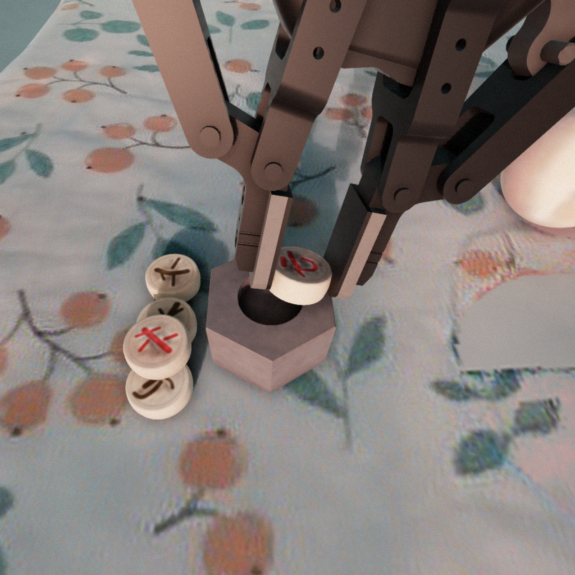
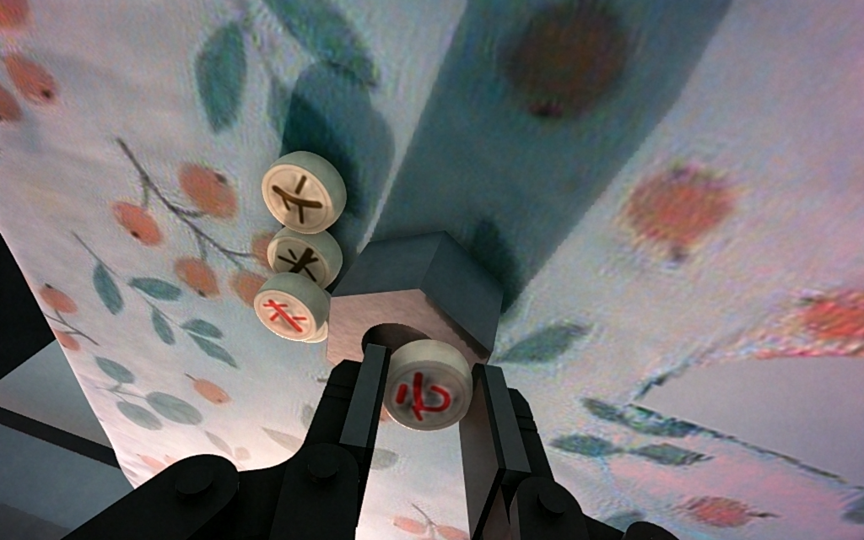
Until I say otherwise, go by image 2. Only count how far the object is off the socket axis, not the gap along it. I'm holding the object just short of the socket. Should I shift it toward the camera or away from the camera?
I should shift it away from the camera.

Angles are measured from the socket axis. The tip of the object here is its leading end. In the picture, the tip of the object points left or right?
left

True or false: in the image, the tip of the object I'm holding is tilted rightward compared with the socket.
False

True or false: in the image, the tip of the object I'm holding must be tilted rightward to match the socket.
True

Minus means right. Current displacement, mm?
-9.0 mm

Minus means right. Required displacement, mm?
9.0 mm

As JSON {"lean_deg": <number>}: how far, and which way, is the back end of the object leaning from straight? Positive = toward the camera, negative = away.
{"lean_deg": 16}

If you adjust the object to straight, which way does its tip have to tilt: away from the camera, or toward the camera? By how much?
Toward the camera, 16 degrees
